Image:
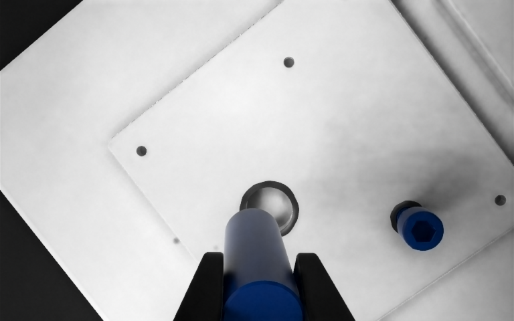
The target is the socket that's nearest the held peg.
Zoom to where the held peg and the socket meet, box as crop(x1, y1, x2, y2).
crop(150, 91, 380, 321)
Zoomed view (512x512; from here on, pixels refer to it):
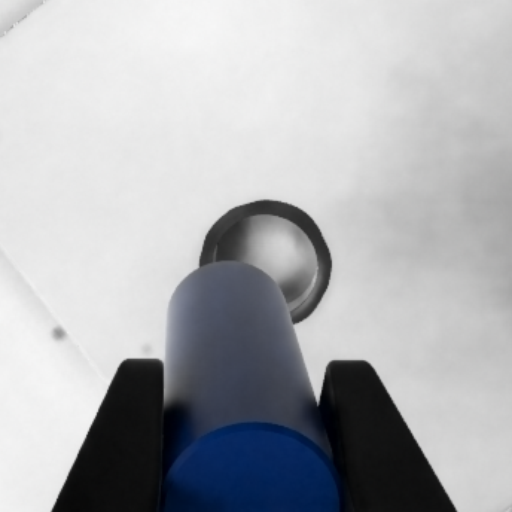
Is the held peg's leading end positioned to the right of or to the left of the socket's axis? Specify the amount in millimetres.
left, 3.5 mm
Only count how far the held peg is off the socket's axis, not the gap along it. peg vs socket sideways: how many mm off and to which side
3.5 mm, left
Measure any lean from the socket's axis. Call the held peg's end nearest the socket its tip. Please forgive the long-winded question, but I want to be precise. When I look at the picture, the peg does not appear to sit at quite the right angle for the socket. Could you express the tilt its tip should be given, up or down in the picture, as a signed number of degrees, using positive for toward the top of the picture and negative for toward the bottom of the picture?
-5.1°
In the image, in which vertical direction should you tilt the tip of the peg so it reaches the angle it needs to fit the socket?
Down
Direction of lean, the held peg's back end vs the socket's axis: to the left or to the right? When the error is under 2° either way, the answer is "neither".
right
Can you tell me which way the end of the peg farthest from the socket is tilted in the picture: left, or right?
Right
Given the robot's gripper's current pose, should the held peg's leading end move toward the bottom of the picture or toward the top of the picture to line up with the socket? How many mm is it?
up, 0.5 mm
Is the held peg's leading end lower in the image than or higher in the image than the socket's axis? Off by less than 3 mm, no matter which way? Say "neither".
neither
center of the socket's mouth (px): (264, 266)
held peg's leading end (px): (227, 318)
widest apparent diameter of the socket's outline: 106 px
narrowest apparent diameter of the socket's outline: 103 px
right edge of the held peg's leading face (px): (288, 316)
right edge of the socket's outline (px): (318, 267)
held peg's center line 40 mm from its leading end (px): (245, 461)
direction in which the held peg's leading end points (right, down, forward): [-0.05, -0.18, 0.98]
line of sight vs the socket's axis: 11.9°
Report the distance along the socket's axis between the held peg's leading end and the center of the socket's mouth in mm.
Hard to tell from nearly end-on: probably 27 to 45 mm. A look from the side would help.
